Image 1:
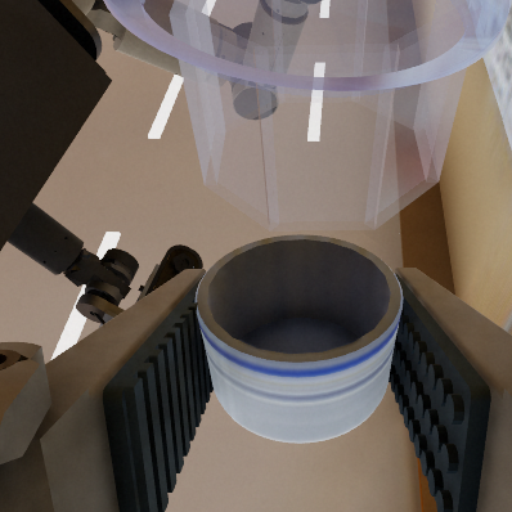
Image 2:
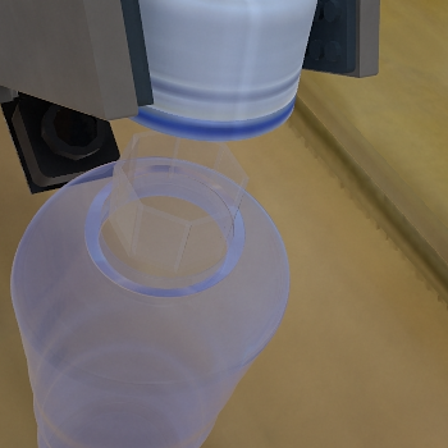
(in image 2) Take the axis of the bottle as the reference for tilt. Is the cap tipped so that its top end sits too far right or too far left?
left

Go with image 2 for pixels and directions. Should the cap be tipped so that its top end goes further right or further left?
right

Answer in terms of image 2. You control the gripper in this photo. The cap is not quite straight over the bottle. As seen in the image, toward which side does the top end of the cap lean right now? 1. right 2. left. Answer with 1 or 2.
2

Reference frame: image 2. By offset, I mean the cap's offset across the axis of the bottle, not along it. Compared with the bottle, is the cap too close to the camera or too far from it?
Too close

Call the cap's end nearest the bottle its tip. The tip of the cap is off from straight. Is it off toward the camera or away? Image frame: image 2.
toward

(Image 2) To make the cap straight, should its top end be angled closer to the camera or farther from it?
It should be angled closer to the camera.

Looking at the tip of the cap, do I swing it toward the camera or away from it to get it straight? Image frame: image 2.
Away

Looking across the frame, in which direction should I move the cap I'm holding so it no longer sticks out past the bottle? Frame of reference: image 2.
To the right.

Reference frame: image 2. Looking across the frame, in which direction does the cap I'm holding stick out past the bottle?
To the left.

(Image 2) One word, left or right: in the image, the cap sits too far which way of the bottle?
left
